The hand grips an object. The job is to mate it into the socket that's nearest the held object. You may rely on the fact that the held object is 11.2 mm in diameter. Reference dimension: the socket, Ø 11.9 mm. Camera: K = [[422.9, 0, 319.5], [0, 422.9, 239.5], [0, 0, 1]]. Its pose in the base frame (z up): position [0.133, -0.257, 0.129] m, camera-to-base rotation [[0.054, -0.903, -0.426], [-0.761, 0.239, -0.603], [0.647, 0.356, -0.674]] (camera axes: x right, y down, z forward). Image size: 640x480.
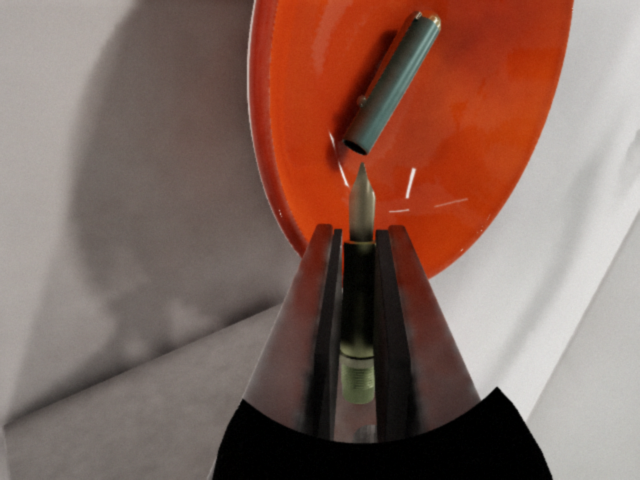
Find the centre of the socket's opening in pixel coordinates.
(372, 441)

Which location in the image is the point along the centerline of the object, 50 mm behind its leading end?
(362, 206)

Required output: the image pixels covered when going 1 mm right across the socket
3.5

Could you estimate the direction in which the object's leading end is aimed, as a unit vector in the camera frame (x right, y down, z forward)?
[-0.01, 0.99, 0.14]

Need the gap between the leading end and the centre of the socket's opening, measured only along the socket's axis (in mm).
21 mm

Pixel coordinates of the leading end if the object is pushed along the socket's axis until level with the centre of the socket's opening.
(355, 448)

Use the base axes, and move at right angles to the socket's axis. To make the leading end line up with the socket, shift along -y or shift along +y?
-y

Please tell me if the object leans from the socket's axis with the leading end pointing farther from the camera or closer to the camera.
Closer

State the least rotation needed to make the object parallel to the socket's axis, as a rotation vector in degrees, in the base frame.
[1, -15, 13]

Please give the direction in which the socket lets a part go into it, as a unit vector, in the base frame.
[-1.00, -0.07, 0.00]

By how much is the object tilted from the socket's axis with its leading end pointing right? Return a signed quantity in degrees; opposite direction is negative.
+3

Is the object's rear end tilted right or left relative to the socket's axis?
Left

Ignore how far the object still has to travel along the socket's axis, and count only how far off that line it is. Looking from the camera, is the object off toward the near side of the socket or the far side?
Near side

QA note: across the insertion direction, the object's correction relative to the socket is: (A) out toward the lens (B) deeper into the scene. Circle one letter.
B

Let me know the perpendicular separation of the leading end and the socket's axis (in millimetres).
6 mm
